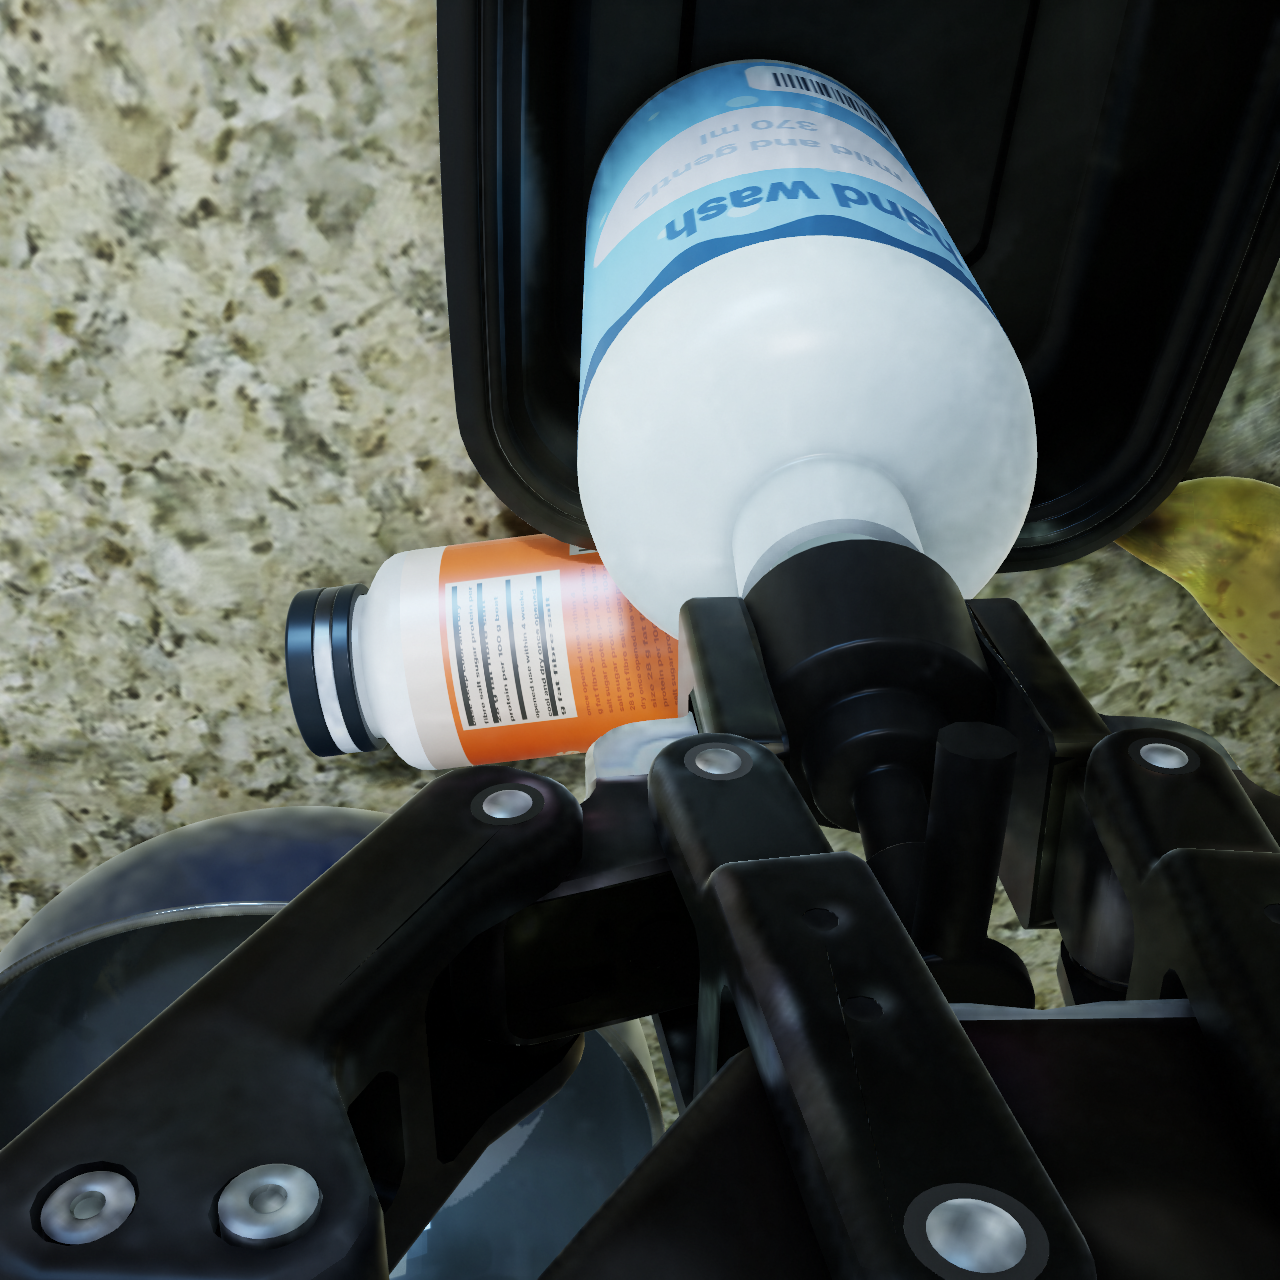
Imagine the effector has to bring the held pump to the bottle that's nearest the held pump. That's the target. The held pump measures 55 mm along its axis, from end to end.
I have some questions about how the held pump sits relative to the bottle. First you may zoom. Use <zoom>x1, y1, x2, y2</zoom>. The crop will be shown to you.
<zoom>440, 370, 1160, 1090</zoom>
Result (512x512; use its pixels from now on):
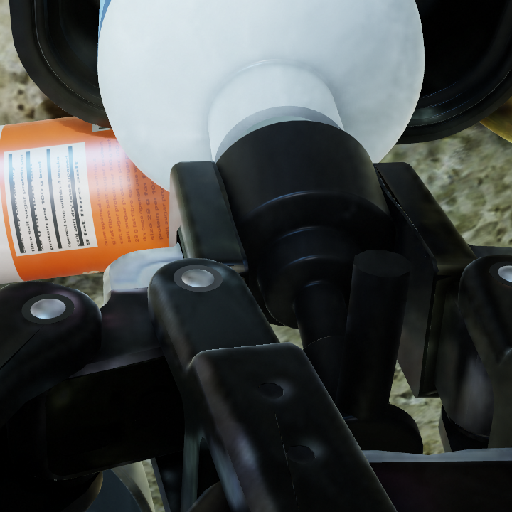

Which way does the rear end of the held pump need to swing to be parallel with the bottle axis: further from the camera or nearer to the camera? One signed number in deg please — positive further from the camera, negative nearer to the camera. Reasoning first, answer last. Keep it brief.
If it were straight, the held pump would be seen about 35° from end-on
It's seen about 39° from end-on
Its rear end leans 39 - 35 = 4° further from the camera, so its leading end points nearer to the camera
Answer: -4

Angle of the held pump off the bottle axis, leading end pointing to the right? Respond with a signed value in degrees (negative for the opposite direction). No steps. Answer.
0

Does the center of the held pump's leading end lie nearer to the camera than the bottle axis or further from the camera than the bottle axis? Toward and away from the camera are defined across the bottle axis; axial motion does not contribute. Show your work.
Leading end at [289, 187], bottle at [282, 165]
Gap along the axis ≈ 10.9 mm
Pushed straight on, it lands at [281, 152]
Its miss has a component of 12.7 px nearer to the camera
Scale that way ≈ 4.79 px/mm
Offset = 12.7 / 4.79 = 2.7 mm
Answer: Nearer
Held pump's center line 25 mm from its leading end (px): [316, 293]
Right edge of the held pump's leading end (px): [373, 167]
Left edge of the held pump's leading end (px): [208, 207]
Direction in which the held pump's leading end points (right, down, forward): [-0.04, -0.62, 0.79]
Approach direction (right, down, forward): [-0.02, -0.56, 0.83]
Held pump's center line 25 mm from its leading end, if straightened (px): [314, 283]
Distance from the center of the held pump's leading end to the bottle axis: 2.7 mm
